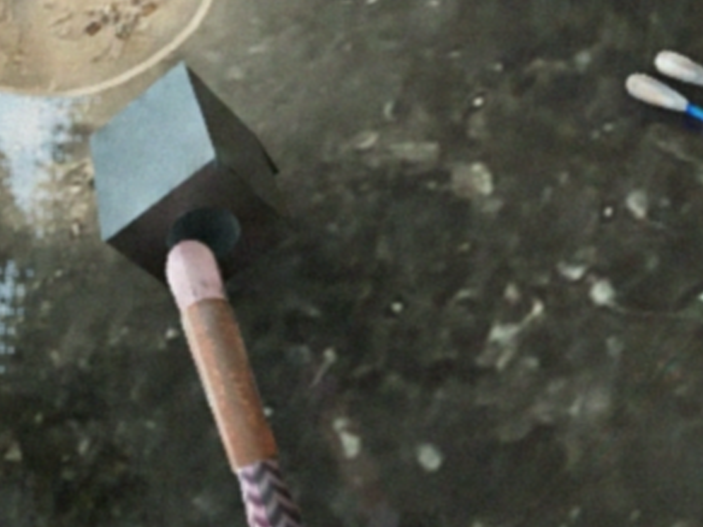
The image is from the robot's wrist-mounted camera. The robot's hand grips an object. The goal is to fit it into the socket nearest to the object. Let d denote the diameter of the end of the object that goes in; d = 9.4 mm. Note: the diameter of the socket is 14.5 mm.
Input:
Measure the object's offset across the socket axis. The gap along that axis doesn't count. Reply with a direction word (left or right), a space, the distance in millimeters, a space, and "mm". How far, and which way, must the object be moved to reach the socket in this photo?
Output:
right 4.0 mm

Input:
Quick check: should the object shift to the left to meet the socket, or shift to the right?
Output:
It should shift to the right.

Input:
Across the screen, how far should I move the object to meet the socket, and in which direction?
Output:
4.0 mm to the right

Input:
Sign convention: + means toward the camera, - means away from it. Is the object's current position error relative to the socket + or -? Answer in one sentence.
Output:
The error is +.

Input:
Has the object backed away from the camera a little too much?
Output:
No

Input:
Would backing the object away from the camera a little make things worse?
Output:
No

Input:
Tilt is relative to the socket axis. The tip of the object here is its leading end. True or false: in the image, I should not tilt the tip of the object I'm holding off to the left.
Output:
True

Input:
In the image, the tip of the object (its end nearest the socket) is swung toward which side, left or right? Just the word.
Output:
left

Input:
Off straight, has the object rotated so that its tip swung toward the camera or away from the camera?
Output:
Toward the camera

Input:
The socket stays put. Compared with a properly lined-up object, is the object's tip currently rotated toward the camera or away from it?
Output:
The tip is rotated 10° toward the camera.
